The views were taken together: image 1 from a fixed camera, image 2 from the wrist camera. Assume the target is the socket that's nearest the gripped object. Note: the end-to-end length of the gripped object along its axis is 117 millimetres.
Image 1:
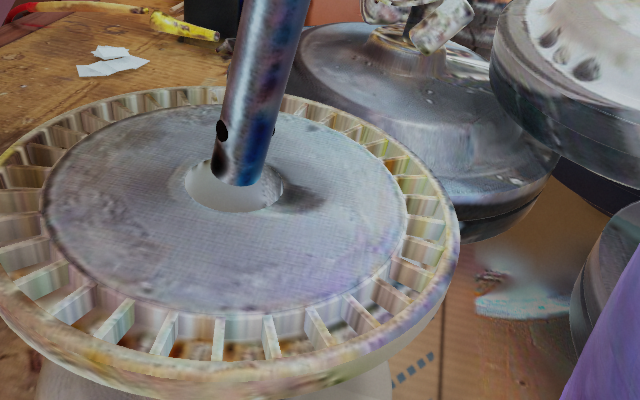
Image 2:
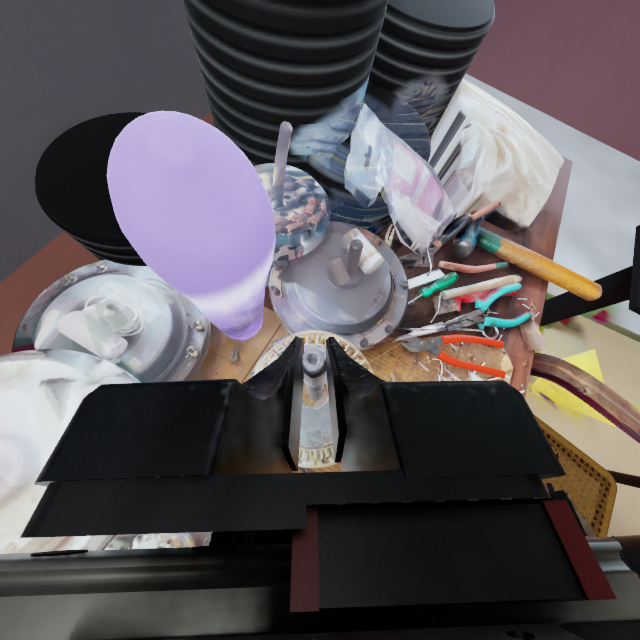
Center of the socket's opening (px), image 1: (234, 182)
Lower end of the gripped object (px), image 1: (235, 170)
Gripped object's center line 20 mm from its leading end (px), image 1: (250, 109)
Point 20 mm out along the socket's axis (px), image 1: (238, 118)
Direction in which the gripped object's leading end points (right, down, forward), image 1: [-0.29, 0.74, 0.61]
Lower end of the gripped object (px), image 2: (315, 392)
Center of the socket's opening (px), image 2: (315, 393)
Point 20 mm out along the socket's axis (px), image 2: (317, 392)
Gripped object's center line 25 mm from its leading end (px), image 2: (315, 388)
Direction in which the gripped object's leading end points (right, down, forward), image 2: [0.00, 0.42, 0.91]
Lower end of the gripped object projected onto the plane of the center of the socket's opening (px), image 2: (315, 393)
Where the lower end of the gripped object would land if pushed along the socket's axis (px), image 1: (234, 183)
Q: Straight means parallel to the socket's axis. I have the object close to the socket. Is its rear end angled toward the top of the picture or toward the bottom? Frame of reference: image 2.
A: Top
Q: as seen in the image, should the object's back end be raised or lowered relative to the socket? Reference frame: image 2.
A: it should be lowered.
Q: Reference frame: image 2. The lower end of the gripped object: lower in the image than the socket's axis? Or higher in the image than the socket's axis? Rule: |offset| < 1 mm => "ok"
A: ok
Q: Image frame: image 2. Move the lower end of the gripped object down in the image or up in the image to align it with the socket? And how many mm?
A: 0 mm
